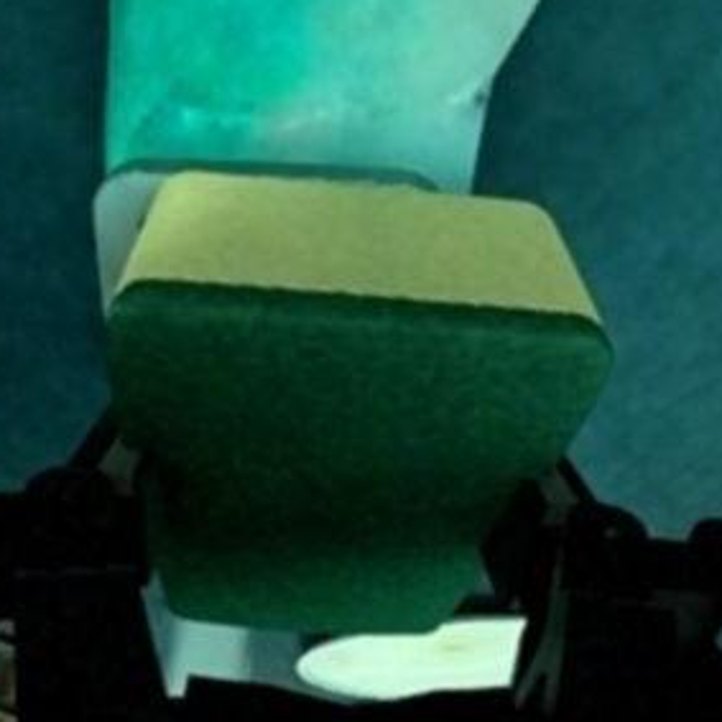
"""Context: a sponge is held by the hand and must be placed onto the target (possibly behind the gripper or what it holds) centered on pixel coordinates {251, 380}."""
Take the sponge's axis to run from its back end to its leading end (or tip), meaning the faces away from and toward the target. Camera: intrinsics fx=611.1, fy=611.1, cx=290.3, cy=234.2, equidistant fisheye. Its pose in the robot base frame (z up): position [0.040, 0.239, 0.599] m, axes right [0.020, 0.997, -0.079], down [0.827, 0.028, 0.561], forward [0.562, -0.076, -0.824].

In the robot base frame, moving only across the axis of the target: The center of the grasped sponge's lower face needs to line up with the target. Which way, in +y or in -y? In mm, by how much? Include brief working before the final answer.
Move right ≈ -17.4 mm, along [0.09, 1.00, 0.00]
Move away from the camera ≈ 5.1 mm, along [1.00, -0.09, 0.00]
y: -17.4 × 1.0 + 5.1 × -0.09 = -17.9 mm
=> -y, 17.9 mm
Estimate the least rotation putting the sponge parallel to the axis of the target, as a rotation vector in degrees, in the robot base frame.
[1, 0, 0]
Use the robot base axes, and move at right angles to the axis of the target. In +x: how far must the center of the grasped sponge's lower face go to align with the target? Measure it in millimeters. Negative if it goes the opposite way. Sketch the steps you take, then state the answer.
Move right ≈ -17.4 mm, along [0.09, 1.00, 0.00]
Move away from the camera ≈ 5.1 mm, along [1.00, -0.09, 0.00]
x: -17.4 × 0.09 + 5.1 × 1.0 = 3.5 mm
=> +3.5
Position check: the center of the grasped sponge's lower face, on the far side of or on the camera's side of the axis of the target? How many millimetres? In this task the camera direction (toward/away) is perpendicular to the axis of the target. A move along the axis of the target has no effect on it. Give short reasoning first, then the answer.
Leading end at [330, 406], target at [251, 380]
Gap along the axis ≈ 9.5 mm
Pushed straight on, it lands at [331, 373]
Its miss has a component of 15.5 px towards the camera
Scale that way ≈ 3.04 px/mm
Offset = 15.5 / 3.04 = 5.1 mm
=> camera's side, 5.1 mm
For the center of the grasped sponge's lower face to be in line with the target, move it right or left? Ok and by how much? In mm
left, 17.4 mm
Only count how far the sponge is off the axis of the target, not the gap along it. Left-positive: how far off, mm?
-17.4 mm
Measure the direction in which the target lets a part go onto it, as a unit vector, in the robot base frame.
[0.00, 0.00, -1.00]
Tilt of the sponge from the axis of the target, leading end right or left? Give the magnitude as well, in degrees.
left, 1 degree
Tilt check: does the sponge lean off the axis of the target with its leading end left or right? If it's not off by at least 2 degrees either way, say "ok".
ok
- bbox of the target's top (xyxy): [67, 158, 458, 510]
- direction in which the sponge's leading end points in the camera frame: [0.07, -0.56, 0.83]
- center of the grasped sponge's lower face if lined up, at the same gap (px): [245, 413]
